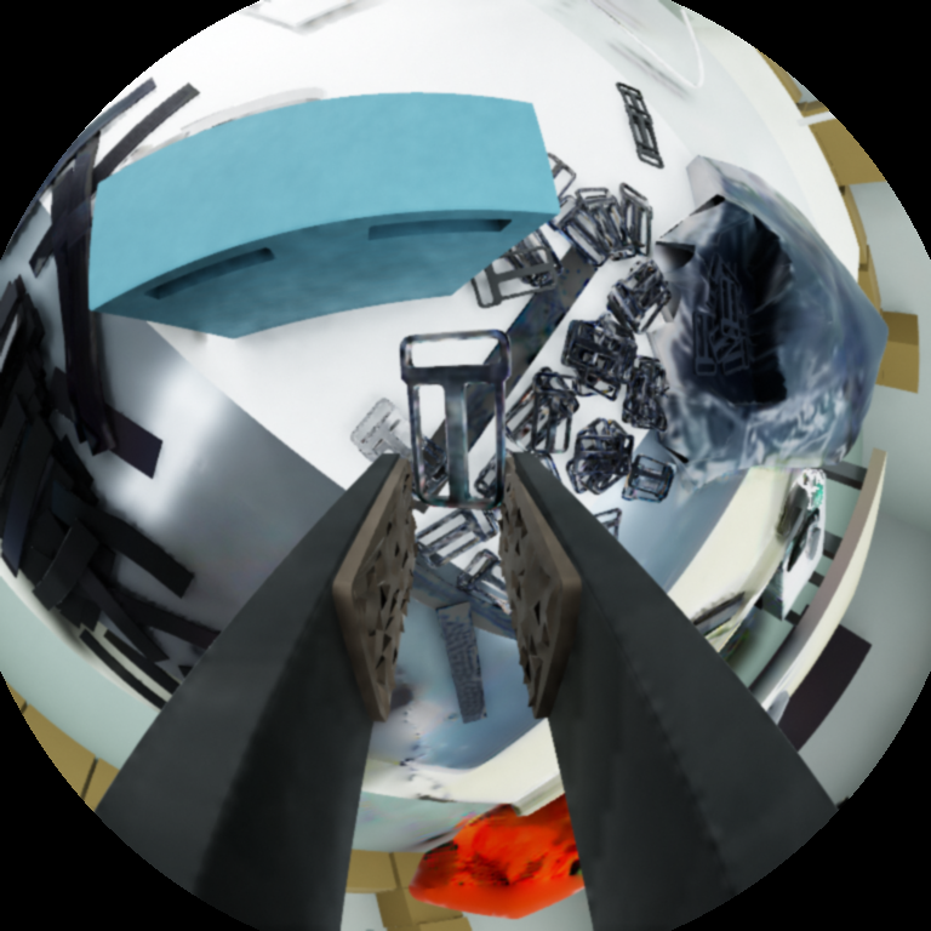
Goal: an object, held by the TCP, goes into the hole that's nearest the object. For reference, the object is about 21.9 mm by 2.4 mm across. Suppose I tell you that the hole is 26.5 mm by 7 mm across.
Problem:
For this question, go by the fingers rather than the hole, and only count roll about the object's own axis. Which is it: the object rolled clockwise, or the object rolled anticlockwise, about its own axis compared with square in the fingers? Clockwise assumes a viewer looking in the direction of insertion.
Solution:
anticlockwise
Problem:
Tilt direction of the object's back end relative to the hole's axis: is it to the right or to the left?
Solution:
left
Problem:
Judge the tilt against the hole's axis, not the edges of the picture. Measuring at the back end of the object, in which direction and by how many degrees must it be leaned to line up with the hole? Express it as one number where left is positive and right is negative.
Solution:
-6°
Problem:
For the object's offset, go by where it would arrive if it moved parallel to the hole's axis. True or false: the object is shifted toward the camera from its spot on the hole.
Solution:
False
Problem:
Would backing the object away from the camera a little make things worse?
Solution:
Yes
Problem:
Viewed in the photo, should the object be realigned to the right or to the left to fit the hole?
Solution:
Right
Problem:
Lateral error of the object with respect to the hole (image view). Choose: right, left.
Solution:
Left
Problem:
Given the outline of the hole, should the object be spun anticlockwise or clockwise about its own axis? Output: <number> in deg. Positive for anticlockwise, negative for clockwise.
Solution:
-31
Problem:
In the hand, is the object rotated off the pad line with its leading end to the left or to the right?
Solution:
left
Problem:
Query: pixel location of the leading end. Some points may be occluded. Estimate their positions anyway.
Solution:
(452, 331)
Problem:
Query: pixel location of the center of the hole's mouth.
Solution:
(440, 226)
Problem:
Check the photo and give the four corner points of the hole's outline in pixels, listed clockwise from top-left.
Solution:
(369, 226), (513, 219), (500, 231), (368, 240)
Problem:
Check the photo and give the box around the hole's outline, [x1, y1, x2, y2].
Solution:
[368, 219, 513, 240]
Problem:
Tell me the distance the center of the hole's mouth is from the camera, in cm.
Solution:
7.0 cm
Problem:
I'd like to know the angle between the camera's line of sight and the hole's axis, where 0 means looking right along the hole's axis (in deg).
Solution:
68
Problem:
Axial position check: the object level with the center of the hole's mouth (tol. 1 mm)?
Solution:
no
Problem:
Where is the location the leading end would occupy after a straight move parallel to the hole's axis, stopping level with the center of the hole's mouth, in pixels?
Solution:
(437, 233)
